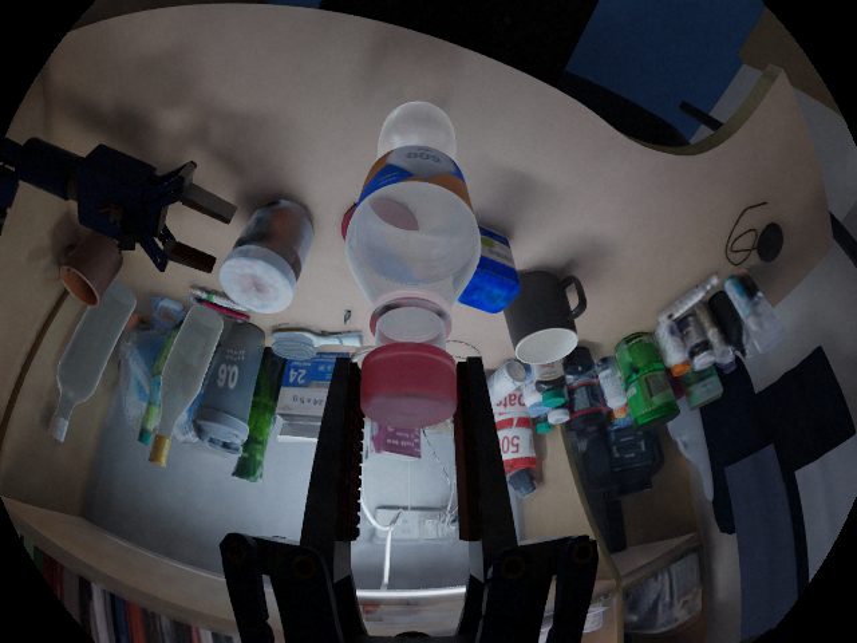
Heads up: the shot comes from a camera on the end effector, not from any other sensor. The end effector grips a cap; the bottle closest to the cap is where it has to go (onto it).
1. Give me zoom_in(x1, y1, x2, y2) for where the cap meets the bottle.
zoom_in(330, 300, 470, 440)
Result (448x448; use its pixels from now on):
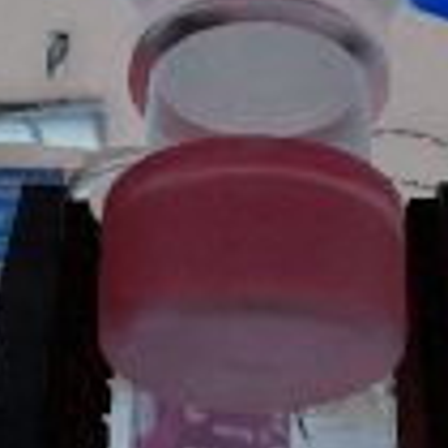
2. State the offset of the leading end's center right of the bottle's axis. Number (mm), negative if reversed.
-0.3
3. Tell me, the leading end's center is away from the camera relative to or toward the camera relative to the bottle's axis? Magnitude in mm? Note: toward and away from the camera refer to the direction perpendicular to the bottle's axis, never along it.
toward, 4.7 mm
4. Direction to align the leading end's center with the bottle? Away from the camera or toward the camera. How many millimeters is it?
away, 4.7 mm
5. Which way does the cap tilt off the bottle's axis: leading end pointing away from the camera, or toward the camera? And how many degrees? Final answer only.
0 degrees
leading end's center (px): (253, 217)
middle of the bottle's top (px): (256, 197)
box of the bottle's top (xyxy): [140, 131, 373, 252]
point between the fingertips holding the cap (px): (253, 253)
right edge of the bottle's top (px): (373, 200)
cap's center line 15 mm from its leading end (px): (252, 350)
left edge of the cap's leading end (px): (103, 213)
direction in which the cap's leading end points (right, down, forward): [-0.02, -0.79, 0.62]
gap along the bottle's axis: 5.2 mm
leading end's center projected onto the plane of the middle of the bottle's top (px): (254, 175)
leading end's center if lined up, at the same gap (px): (255, 238)
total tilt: 1 degree
